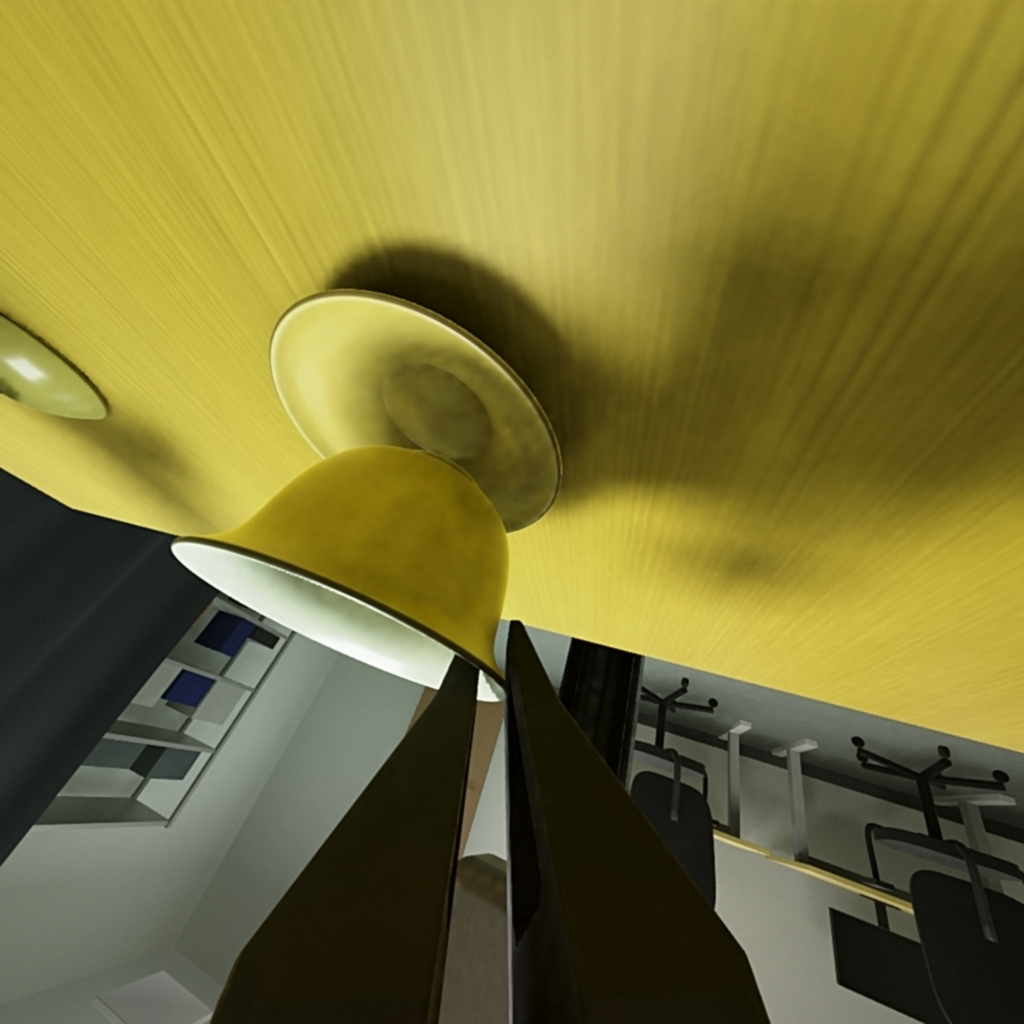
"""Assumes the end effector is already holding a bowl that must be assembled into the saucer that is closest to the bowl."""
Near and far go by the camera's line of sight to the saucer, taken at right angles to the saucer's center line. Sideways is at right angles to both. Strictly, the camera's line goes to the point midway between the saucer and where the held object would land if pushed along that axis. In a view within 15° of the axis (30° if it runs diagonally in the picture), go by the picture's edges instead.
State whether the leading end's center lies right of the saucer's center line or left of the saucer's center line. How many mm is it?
right, 12.1 mm

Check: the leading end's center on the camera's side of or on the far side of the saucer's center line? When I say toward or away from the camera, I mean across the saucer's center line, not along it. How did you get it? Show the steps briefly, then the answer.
Leading end at [437, 483], saucer at [415, 449]
Gap along the axis ≈ 0.8 mm
Pushed straight in, it lands at [438, 482]
Its miss has a component of 16.1 px away from the camera
Scale that way ≈ 1.63 px/mm
Offset = 16.1 / 1.63 = 9.9 mm
=> far side
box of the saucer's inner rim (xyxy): [275, 302, 552, 532]
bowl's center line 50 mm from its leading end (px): [363, 617]
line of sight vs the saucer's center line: 55 degrees
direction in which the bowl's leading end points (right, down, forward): [0.31, -0.79, 0.53]
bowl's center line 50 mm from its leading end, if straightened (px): [363, 616]
